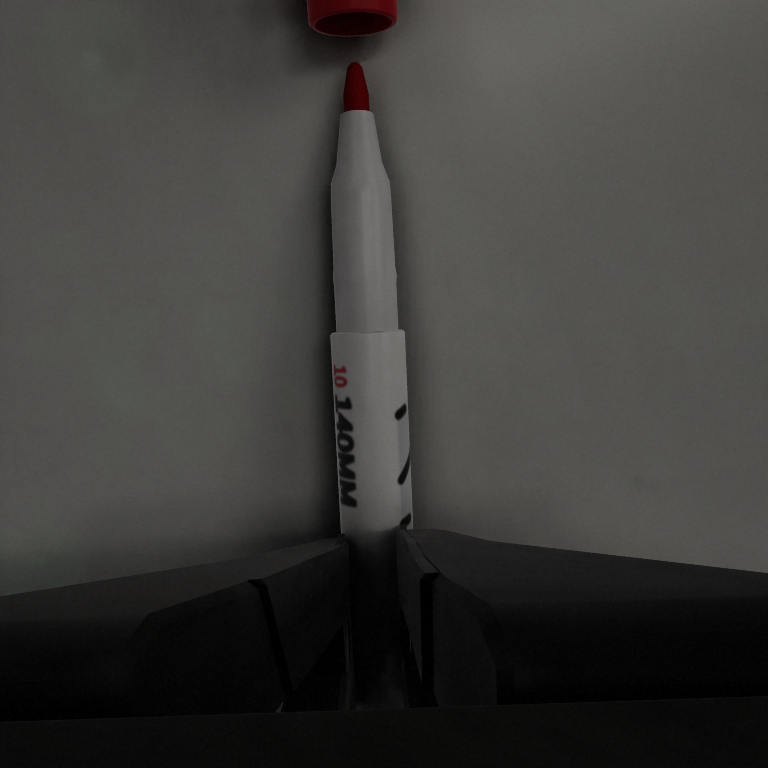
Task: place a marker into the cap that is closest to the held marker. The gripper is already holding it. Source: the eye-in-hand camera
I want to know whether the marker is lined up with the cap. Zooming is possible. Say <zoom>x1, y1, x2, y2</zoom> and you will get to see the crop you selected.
<zoom>200, 0, 510, 310</zoom>
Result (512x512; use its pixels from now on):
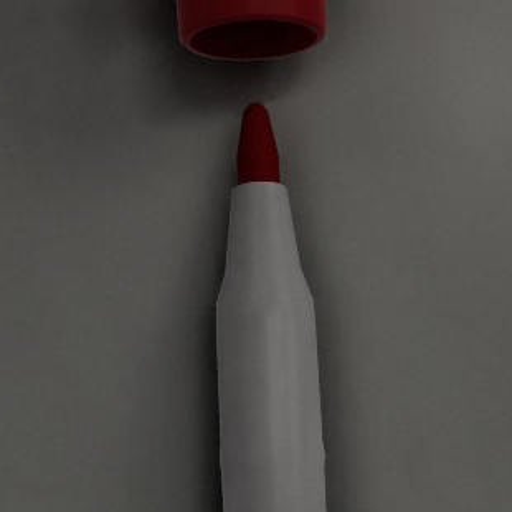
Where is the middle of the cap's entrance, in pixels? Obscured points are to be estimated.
(253, 40)
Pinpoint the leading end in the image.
(255, 103)
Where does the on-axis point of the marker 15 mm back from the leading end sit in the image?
(264, 296)
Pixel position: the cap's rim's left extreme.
(189, 43)
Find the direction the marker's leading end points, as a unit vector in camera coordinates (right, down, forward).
[-0.05, -0.99, -0.10]
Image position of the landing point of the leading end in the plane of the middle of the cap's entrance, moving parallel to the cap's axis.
(252, 61)
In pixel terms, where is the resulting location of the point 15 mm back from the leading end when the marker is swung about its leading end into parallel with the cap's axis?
(266, 299)
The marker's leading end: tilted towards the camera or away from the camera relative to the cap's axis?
Away
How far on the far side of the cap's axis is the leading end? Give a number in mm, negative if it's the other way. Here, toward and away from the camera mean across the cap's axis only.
6
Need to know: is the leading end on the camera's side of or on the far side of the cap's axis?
Far side
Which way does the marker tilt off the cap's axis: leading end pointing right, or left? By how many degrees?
0 degrees
